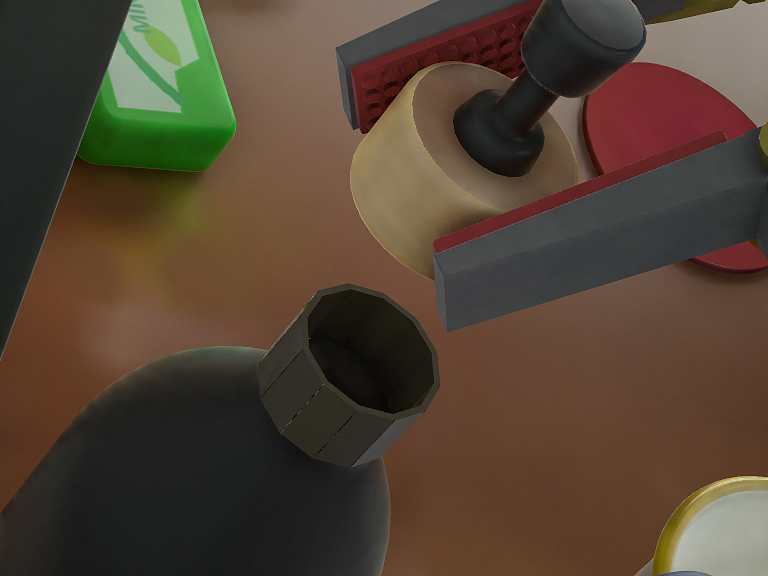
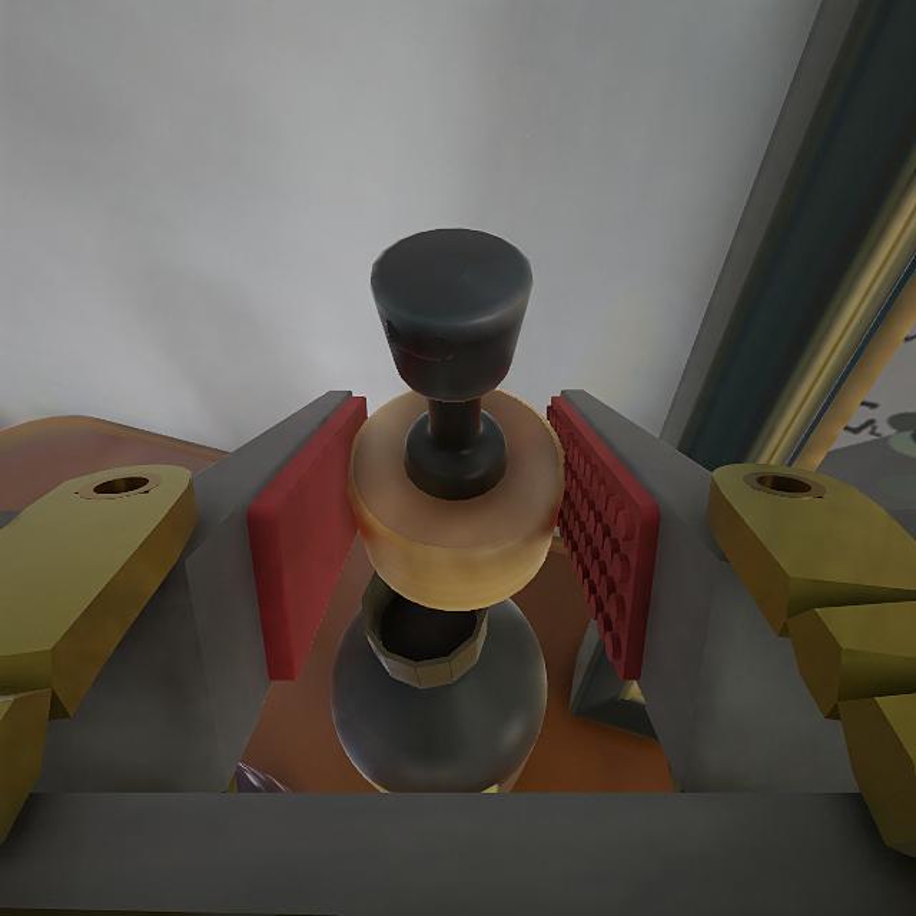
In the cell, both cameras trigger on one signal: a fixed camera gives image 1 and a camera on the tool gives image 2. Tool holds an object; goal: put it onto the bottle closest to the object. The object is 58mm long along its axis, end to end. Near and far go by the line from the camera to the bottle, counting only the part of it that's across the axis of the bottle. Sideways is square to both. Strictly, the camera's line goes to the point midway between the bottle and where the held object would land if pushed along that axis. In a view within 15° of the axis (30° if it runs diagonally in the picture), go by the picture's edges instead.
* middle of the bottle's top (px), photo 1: (371, 351)
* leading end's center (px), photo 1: (434, 209)
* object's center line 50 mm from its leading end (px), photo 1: (577, 40)
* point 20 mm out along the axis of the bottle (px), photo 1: (422, 295)
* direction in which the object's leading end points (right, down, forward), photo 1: [-0.48, 0.56, 0.67]
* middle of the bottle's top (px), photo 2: (423, 602)
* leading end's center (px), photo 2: (457, 523)
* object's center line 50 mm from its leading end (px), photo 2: (452, 322)
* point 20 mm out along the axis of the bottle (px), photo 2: (416, 567)
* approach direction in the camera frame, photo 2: [0.03, 0.60, 0.80]
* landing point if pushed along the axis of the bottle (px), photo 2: (461, 593)
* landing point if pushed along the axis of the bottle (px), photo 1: (345, 311)
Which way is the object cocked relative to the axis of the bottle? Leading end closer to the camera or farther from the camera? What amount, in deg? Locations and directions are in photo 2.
0 degrees
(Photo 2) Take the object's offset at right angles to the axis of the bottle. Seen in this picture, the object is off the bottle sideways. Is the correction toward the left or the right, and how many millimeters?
Toward the left, 9.5 mm
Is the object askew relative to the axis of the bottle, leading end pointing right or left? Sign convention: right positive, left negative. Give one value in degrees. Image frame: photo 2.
-1
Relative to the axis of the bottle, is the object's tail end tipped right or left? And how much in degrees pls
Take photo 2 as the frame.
right, 1 degree
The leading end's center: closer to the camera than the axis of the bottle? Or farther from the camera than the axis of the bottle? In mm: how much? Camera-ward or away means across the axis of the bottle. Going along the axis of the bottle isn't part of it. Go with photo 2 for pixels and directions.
farther, 1.0 mm
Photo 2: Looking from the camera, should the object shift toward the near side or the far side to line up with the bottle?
Near side
